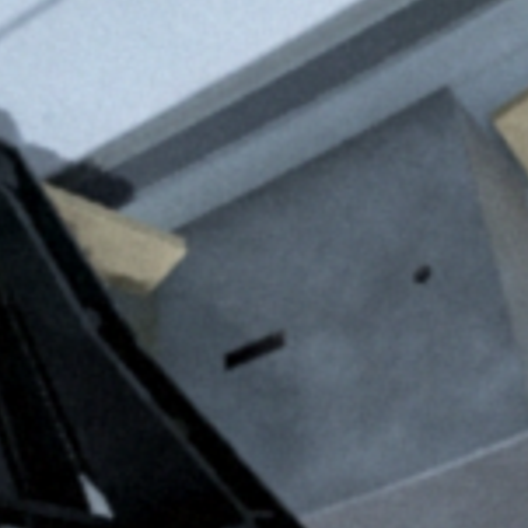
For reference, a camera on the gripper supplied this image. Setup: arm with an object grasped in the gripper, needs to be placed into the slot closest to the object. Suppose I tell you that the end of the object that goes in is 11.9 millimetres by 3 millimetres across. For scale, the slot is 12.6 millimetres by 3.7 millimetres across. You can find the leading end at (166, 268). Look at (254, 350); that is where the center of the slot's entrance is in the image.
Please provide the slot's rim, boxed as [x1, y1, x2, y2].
[225, 329, 284, 370]
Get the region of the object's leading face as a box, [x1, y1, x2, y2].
[141, 239, 191, 297]
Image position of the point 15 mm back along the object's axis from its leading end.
(90, 242)
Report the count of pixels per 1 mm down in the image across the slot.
5.5
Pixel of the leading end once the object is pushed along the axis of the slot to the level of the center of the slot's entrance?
(285, 361)
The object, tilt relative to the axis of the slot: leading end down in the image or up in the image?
Up
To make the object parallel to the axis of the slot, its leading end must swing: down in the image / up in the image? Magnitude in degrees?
Down, 15 deg
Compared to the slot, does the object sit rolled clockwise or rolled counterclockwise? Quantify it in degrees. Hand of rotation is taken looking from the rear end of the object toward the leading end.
Counterclockwise, 10 deg
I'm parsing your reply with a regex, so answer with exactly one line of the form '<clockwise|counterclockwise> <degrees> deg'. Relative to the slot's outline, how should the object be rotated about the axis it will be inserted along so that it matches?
clockwise 10 deg
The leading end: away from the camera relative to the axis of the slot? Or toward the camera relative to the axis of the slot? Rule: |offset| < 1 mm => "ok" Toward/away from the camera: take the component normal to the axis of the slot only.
Toward
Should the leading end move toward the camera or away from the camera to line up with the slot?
Away
